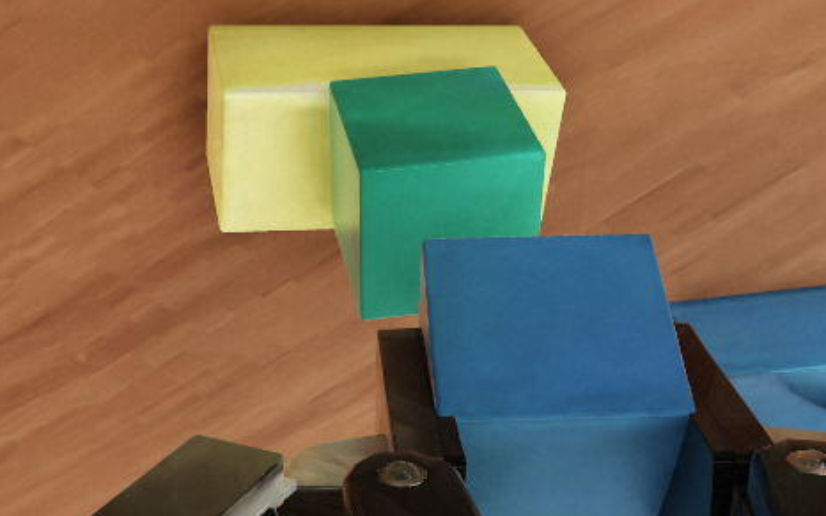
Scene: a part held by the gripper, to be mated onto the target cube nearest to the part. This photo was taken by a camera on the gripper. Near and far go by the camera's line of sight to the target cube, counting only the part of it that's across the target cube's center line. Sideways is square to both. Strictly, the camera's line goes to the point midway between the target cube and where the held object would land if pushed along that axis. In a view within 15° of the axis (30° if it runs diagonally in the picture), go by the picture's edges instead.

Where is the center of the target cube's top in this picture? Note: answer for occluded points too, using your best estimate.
(451, 240)
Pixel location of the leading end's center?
(525, 312)
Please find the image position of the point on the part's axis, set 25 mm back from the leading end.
(550, 467)
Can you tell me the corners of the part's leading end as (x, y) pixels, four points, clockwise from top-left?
(421, 236), (651, 230), (617, 379), (414, 385)
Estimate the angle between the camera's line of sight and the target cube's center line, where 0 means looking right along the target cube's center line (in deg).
37°
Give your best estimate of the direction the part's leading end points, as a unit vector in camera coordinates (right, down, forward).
[-0.02, -0.74, 0.67]
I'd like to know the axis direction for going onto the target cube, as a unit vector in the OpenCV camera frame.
[-0.16, -0.59, 0.79]
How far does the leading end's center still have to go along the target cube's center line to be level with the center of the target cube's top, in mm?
31.4 mm
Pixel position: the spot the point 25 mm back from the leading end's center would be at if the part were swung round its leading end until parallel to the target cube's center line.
(584, 438)
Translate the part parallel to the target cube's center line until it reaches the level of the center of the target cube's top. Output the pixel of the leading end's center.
(468, 190)
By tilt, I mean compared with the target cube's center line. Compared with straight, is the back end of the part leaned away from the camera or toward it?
Away from the camera
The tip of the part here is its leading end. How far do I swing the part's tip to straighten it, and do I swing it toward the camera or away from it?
7°, away from the camera
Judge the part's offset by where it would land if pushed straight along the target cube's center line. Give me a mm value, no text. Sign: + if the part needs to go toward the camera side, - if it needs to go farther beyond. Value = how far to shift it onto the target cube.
-7.4
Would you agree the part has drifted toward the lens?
Yes
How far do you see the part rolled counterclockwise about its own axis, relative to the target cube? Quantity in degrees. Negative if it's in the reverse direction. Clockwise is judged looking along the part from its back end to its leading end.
+1
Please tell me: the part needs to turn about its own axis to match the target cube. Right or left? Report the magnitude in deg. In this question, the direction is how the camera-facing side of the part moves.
right, 1°
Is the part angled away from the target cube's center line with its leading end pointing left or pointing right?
right
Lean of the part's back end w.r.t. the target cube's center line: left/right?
left
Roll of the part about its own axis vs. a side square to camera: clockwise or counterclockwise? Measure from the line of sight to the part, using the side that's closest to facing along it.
clockwise
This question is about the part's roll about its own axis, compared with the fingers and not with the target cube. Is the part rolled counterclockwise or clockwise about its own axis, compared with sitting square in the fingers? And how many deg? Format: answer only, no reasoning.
counterclockwise, 1°
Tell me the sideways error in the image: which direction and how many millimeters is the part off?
Right, 5.4 mm
